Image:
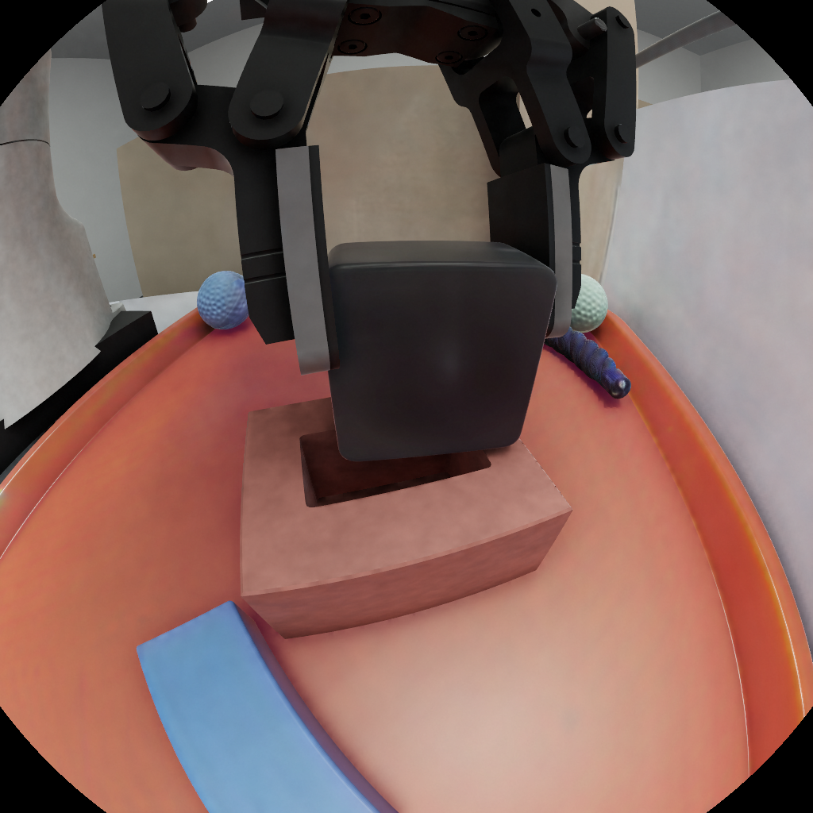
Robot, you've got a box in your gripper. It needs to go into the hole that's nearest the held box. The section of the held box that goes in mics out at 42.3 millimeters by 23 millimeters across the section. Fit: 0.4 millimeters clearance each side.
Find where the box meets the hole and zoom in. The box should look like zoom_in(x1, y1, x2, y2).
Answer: zoom_in(170, 170, 590, 590)
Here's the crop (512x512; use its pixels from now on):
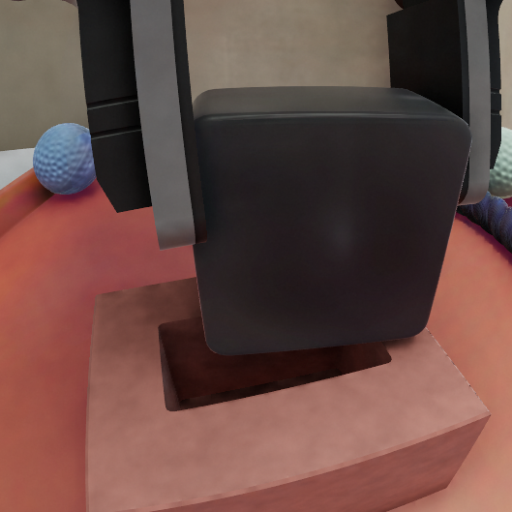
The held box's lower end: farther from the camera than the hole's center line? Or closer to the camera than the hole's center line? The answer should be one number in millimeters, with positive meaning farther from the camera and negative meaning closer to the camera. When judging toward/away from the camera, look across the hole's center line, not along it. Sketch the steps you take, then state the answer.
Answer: Leading end at (311, 311), hole at (269, 343)
Gap along the axis ≈ 2.5 mm
Pushed straight in, it lands at (310, 320)
Its miss has a component of 23.9 px farther from the camera
Scale that way ≈ 3.37 px/mm
Offset = 23.9 / 3.37 = 7.1 mm
Final answer: 7.1
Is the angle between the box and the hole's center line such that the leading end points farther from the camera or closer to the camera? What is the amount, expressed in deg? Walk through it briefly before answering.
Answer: Leading end at (311, 311)
30 mm back along its center line: (320, 173)
If it were straight, that would be at (317, 172)
The difference has a component of 0.6 px closer to the camera
At about 2.22 px/mm, that's 0.6 / 2.22 = 0.3 mm
Its top leans asin(0.3 / 30) = 1° that way, so its leading end points farther from the camera
Final answer: farther, 1 degree
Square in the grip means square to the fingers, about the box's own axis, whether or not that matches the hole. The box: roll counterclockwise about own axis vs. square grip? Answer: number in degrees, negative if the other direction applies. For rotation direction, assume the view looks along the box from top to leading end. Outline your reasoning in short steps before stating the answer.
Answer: Across its leading end, its midline runs from (212, 319) to (402, 303)
Square in the fingers, that would run from (214, 331) to (395, 292)
So it's rolled about 11° clockwise
Final answer: -11
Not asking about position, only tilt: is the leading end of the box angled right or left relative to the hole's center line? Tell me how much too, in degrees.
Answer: left, 1 degree
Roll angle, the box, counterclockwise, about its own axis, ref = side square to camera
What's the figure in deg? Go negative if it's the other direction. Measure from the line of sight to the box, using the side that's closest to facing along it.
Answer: 13
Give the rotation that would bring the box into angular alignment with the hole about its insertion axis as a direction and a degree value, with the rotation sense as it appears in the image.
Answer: anticlockwise 8 deg
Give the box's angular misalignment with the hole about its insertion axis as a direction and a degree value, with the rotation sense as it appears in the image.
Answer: clockwise 8 deg
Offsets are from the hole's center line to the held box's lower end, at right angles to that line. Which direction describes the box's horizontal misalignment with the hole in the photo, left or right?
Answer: Right
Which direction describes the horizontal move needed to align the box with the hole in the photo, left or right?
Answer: Left
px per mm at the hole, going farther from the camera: 3.6
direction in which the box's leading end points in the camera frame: [-0.02, 0.79, 0.61]
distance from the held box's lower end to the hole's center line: 10.9 mm
